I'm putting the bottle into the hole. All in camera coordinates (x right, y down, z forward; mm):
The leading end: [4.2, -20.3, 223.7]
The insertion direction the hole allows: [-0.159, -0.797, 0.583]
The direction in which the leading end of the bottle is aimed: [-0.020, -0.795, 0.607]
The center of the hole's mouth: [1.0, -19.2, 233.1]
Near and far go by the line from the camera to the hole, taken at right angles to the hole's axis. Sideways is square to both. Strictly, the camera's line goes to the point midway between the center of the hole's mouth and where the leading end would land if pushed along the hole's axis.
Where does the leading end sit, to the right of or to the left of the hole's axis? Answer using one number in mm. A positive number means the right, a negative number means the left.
3.7

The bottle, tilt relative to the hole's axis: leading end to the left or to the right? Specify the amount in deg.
8° right

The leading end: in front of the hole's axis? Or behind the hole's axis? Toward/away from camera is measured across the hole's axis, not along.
In front

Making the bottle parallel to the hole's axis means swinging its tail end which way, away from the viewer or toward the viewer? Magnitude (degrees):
2° away
